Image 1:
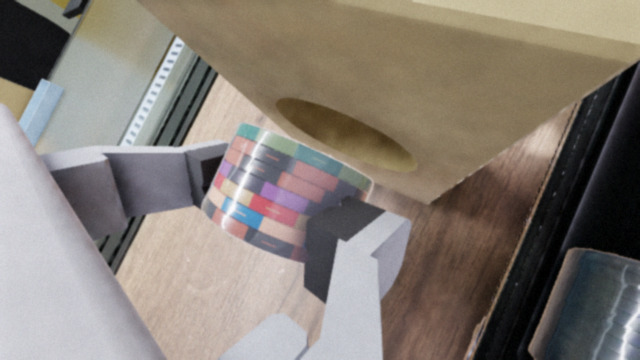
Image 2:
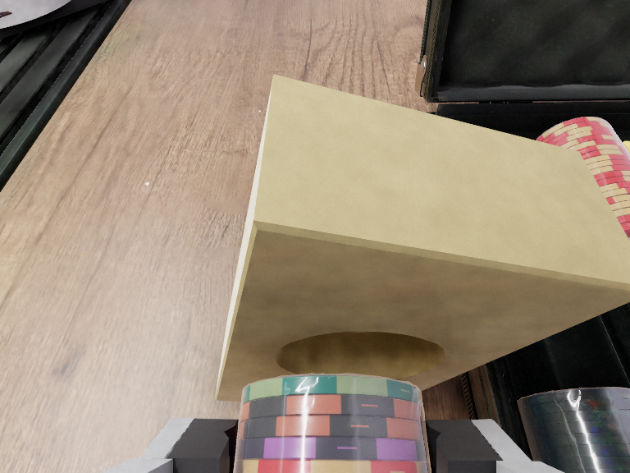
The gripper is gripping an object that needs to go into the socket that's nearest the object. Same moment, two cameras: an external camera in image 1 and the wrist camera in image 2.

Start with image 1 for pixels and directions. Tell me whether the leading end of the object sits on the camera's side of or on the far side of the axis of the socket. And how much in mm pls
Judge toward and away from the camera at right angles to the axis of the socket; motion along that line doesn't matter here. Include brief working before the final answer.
Image 1: leading end at [308, 152], socket at [344, 139]
Image 2: leading end at [330, 389], socket at [358, 361]
Let g be the gap along the axis, d the offset away from image 1's camera, and s the offset to the right in image 1
s ≈ -7.7 mm
In image 1 it looks 7.7 mm out along the axis: 0.98 g + 0.22 d + 0.01 s = 7.7
In image 2 it looks -6.8 mm across the axis (right is positive): -0.66 d + 0.75 s = -6.8
Solving: g = 7.6 mm, d = 1.6 mm
Answer: Far side, 1.6 mm
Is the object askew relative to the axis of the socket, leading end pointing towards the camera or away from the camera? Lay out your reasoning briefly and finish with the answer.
If it were straight, the object would be seen about 83° from end-on
It's seen about 85° from end-on
Its tail end leans 85 - 83 = 2° away from the camera, so its leading end points towards the camera
Answer: Towards
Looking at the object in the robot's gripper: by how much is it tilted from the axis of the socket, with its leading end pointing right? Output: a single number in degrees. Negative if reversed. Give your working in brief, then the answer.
Leading end at [308, 152]
20 mm back along its center line: [280, 216]
If it were straight, that would be at [278, 216]
The difference has a component of 1.9 px right
At about 3.52 px/mm, that's 1.9 / 3.52 = 0.5 mm
Its tail end leans asin(0.5 / 20) = 1° that way, so its leading end points left
Answer: -1
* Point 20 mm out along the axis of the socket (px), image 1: [314, 203]
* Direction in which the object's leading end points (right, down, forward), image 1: [0.40, -0.92, 0.01]
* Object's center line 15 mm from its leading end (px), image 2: [331, 465]
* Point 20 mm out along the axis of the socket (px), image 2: [363, 452]
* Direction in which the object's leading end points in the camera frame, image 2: [0.01, -0.85, 0.53]
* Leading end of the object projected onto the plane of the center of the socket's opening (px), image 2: [330, 357]
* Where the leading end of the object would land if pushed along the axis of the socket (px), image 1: [319, 129]
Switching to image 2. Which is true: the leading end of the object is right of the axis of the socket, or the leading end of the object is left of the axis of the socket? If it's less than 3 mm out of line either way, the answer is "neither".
Left
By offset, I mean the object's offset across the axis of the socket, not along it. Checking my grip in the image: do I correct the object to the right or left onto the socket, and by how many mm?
Right, 7.0 mm
